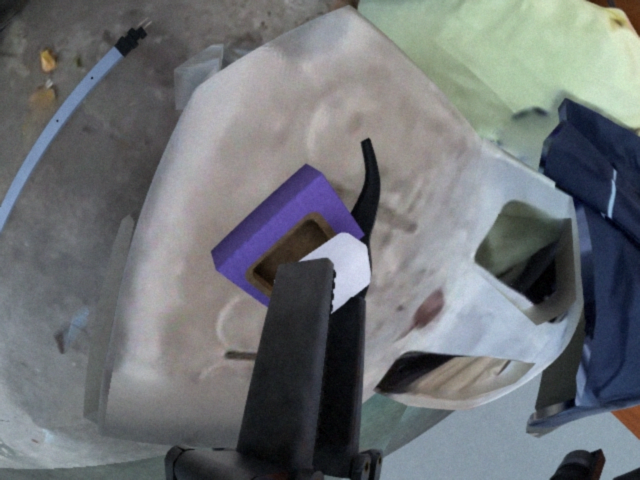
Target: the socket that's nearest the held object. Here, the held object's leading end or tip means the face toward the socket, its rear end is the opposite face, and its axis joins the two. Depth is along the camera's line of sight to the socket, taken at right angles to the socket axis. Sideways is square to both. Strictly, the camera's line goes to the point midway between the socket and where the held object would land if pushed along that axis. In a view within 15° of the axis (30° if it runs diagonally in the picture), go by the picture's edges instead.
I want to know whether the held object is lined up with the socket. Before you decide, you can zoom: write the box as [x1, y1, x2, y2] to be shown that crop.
[240, 170, 410, 340]
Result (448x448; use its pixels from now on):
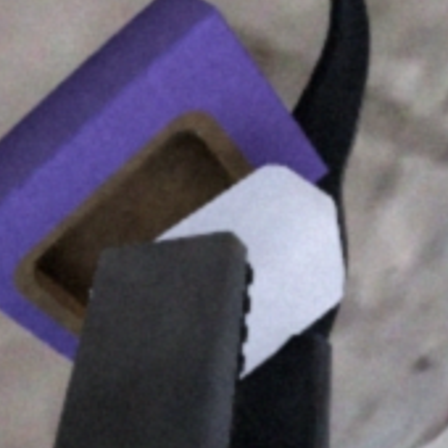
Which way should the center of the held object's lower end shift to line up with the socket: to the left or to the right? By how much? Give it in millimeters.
left, 4.0 mm
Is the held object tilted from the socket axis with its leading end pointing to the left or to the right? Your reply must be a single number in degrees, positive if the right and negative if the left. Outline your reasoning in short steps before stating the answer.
Leading end at x=198, y=267
10 mm back along its center line: x=234, y=300
If it were straight, that would be at x=225, y=301
The difference has a component of 7.5 px to the right
At about 6.36 px/mm, that's 7.5 / 6.36 = 1.2 mm
Its rear end leans asin(1.2 / 10) = 7° that way, so its leading end points to the left
=> -7
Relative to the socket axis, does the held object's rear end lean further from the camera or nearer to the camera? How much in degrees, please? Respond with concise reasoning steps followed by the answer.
Leading end at x=198, y=267
10 mm back along its center line: x=234, y=300
If it were straight, that would be at x=225, y=301
The difference has a component of 5.1 px further from the camera
At about 4.34 px/mm, that's 5.1 / 4.34 = 1.2 mm
Its rear end leans asin(1.2 / 10) = 7° that way, so its leading end points nearer to the camera
=> further, 7 degrees
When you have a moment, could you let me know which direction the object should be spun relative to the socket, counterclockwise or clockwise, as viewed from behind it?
Counterclockwise
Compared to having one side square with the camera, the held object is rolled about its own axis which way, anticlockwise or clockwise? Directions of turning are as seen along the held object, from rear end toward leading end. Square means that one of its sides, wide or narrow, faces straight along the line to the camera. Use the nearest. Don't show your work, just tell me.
clockwise
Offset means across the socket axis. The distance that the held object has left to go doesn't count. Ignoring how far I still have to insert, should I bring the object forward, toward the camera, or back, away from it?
I should bring it back.
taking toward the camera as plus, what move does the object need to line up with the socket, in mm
-3.4 mm
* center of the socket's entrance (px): x=146, y=237
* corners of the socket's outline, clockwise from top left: x=21, y=272, x=190, y=118, x=260, y=204, x=109, y=341
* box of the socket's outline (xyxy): [21, 118, 260, 341]
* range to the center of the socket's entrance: 14.4 cm
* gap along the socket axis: 18.6 mm
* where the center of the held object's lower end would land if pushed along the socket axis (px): x=154, y=213
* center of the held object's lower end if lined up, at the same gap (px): x=188, y=293
